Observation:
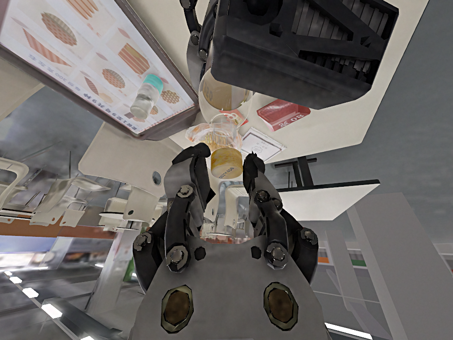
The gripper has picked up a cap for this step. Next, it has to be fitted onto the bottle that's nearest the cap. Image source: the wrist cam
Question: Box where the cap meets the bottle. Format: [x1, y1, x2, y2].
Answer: [170, 100, 270, 200]
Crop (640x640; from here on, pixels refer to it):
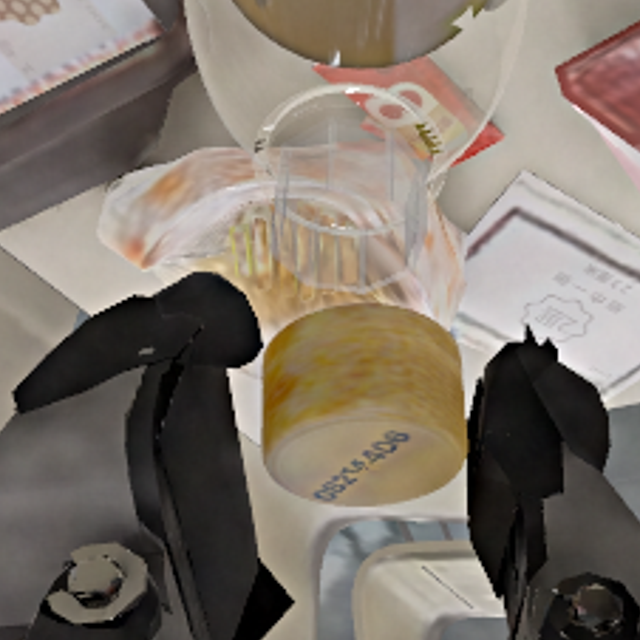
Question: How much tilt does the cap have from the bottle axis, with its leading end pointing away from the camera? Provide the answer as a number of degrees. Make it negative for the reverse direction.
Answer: 1
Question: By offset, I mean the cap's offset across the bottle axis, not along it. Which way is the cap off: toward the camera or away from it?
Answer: Away from the camera, 7.9 mm.
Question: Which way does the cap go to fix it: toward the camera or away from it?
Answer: Toward the camera, 7.9 mm.
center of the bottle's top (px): (347, 243)
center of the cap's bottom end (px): (361, 364)
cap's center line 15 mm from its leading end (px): (364, 453)
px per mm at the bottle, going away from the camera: 4.6
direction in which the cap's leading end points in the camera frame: [-0.03, -0.87, 0.49]
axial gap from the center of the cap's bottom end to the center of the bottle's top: 16.0 mm
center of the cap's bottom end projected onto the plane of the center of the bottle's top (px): (364, 279)
